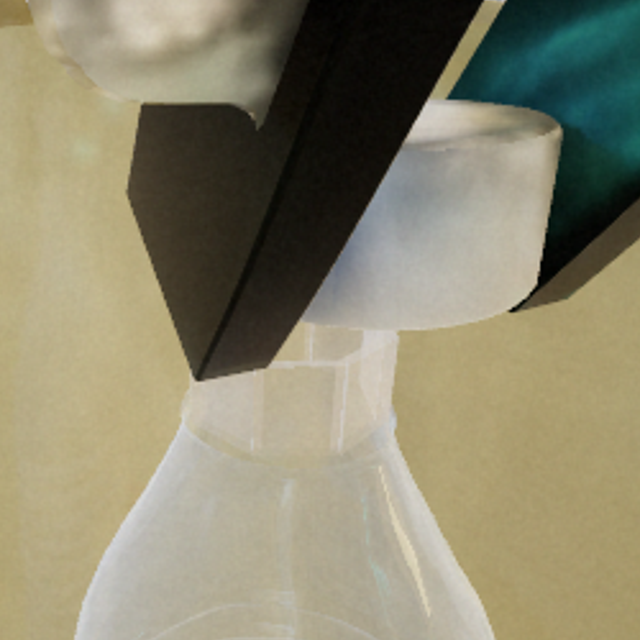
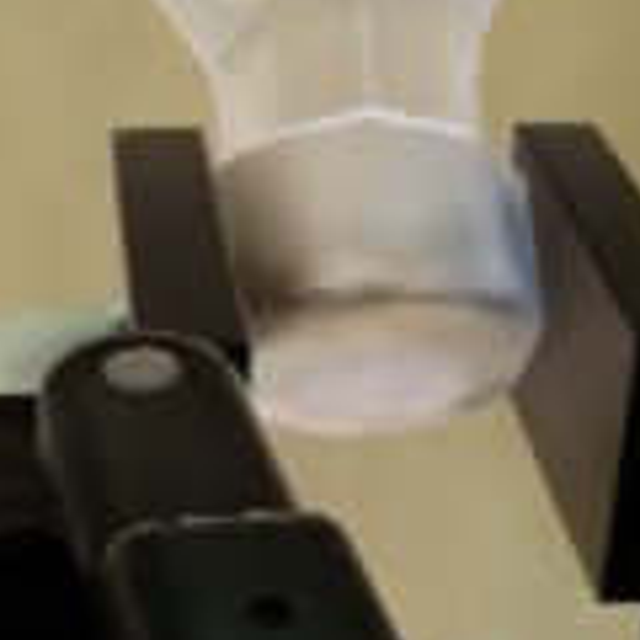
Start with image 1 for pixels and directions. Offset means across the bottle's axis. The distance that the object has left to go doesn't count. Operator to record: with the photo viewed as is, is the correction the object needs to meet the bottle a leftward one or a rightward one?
Leftward

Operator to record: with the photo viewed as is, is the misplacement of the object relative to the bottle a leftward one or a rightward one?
Rightward

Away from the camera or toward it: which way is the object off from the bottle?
toward
